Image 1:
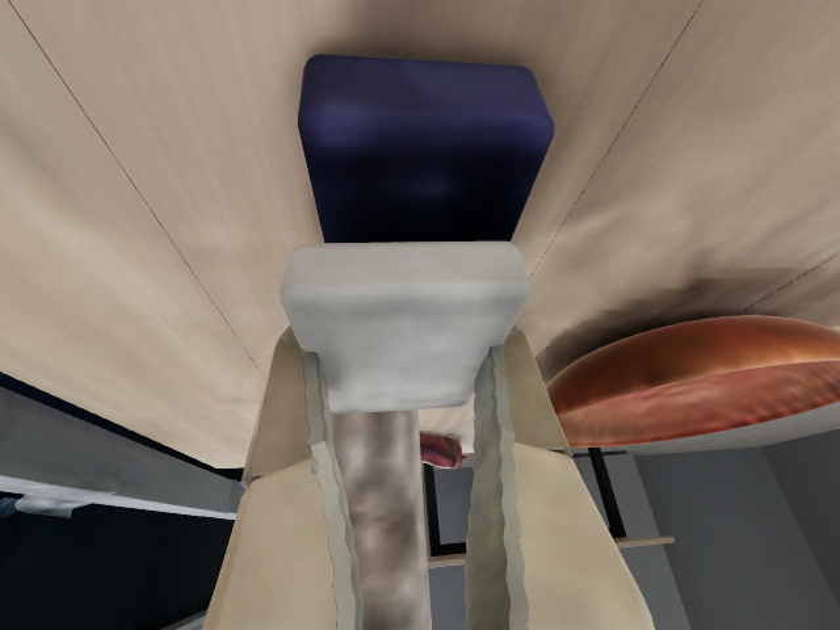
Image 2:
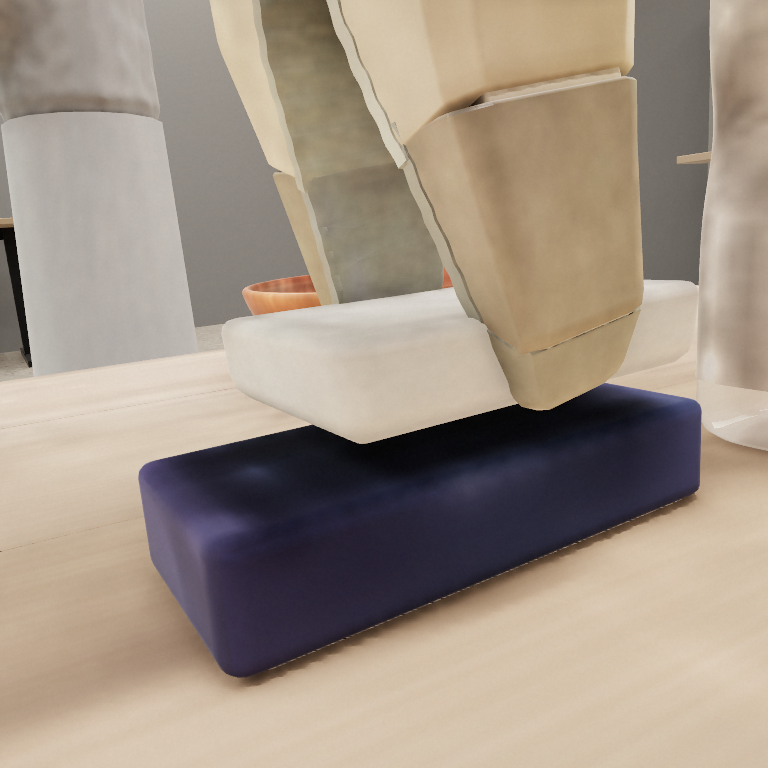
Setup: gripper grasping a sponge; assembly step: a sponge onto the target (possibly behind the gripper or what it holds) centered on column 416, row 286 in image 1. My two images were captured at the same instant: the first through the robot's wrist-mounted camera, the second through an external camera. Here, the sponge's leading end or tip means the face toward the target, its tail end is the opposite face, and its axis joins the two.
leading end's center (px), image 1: (403, 320)
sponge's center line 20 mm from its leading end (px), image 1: (406, 371)
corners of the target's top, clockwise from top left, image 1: (295, 116), (562, 119), (465, 355), (351, 360)
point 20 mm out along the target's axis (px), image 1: (420, 334)
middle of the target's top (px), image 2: (435, 428)
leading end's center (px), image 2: (463, 383)
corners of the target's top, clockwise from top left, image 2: (128, 463), (543, 369), (710, 397), (214, 548)
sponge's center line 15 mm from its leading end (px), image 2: (459, 321)
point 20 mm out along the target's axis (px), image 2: (430, 348)
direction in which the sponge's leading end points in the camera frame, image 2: [0.08, 0.97, 0.21]
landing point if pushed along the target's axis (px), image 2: (465, 428)
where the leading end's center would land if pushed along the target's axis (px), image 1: (401, 294)

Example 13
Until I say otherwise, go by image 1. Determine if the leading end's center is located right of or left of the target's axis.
left

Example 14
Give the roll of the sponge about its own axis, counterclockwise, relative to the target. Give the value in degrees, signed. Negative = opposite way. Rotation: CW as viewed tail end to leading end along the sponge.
0

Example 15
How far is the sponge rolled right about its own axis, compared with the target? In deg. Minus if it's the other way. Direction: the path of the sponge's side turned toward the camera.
0

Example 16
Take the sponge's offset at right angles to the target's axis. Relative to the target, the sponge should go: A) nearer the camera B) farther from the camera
A

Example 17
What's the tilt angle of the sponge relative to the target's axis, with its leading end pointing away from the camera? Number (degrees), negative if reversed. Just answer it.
+1
